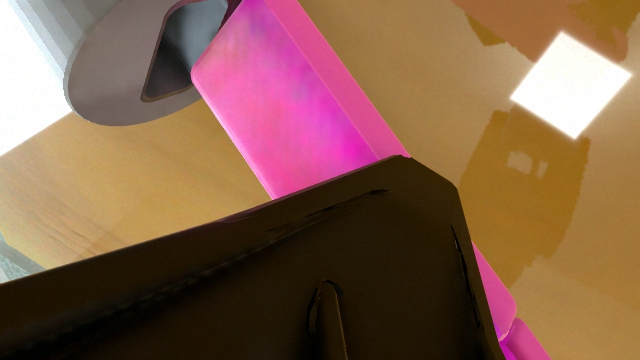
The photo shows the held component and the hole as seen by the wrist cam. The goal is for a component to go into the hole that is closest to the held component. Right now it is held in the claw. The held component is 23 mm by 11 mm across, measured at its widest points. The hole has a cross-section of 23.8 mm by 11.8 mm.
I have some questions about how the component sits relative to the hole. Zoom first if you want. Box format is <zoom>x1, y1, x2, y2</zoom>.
<zoom>160, 0, 490, 330</zoom>
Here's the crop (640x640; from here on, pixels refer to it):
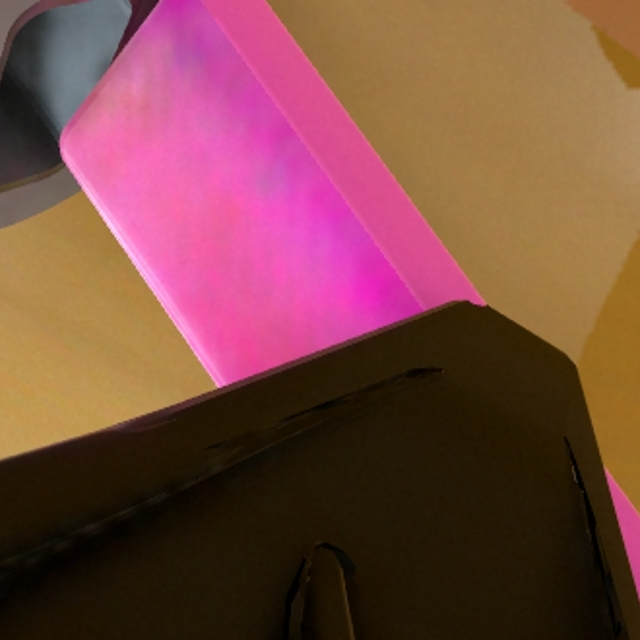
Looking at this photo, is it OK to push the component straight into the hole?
No. Tilt the component's back end 2° closer to the camera, pivoting on its leading end. Twist it 15° counterclockwise, as seen from its back end. Move the component 9.2 mm left. Then push it straight in.
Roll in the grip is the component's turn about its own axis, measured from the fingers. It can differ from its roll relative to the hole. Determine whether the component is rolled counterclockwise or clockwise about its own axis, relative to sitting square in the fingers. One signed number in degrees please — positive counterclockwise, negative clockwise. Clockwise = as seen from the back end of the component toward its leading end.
-7
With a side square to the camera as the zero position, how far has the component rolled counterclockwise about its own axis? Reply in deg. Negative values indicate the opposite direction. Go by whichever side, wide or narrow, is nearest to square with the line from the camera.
+33
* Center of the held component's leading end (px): x=142, y=56
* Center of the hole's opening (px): x=47, y=100
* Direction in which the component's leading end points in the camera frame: [-0.57, -0.81, 0.11]
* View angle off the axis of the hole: 61°
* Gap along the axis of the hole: 1.9 mm
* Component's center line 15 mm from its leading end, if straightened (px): x=238, y=185
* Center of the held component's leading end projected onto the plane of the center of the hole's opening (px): x=130, y=40
